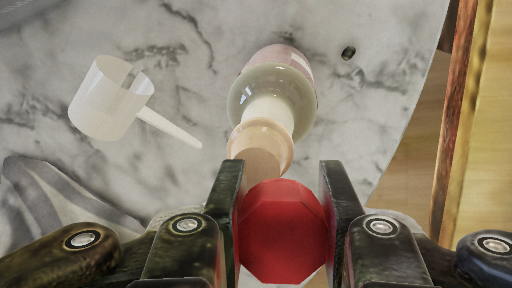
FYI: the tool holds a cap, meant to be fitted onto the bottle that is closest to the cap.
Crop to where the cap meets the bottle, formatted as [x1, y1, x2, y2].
[160, 60, 360, 260]
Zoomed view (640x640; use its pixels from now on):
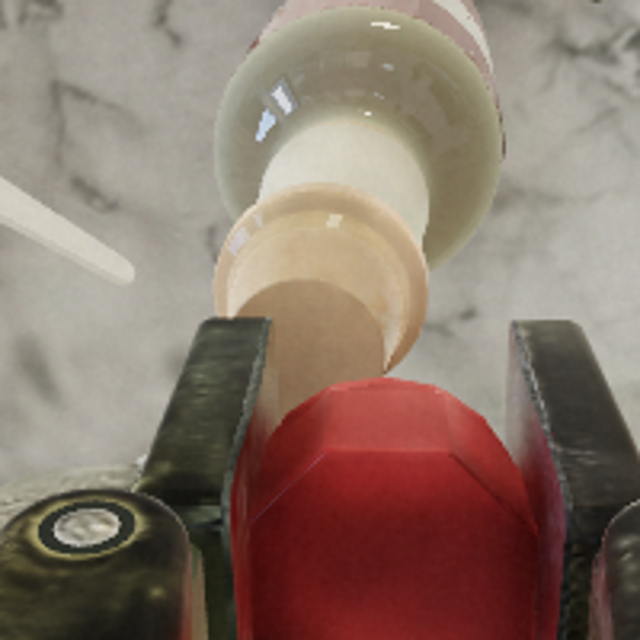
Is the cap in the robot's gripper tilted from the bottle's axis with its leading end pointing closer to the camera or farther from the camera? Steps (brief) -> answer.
Leading end at [384, 504]
10 mm back along its center line: [386, 559]
If it were straight, that would be at [379, 567]
The difference has a component of 8.7 px closer to the camera
At about 10.69 px/mm, that's 8.7 / 10.69 = 0.8 mm
Its tail end leans asin(0.8 / 10) = 5° that way, so its leading end points farther from the camera
Final answer: Farther
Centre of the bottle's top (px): [304, 355]
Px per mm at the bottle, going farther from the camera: 8.4
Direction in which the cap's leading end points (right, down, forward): [0.04, -0.27, 0.96]
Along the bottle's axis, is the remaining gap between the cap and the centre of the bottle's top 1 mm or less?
No
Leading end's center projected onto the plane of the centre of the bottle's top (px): [395, 373]
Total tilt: 5°
